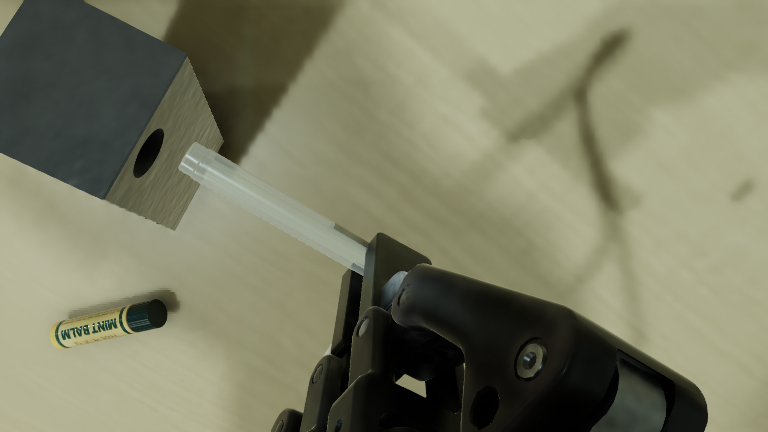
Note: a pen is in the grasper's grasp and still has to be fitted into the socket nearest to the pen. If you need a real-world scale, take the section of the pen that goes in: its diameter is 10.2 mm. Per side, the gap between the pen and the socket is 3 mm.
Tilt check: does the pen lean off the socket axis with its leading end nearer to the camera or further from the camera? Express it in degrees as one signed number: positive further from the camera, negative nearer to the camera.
-9
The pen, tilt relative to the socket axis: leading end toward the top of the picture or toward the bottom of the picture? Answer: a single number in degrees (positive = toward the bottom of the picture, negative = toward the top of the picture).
-5
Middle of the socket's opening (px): [149, 153]
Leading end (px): [186, 155]
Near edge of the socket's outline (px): [140, 149]
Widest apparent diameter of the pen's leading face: 33 px
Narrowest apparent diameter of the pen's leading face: 4 px
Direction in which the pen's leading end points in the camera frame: [-0.82, -0.50, -0.26]
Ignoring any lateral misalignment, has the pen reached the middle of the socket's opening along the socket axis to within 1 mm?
No
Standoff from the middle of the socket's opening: 10.4 mm
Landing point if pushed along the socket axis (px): [153, 139]
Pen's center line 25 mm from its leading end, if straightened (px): [265, 193]
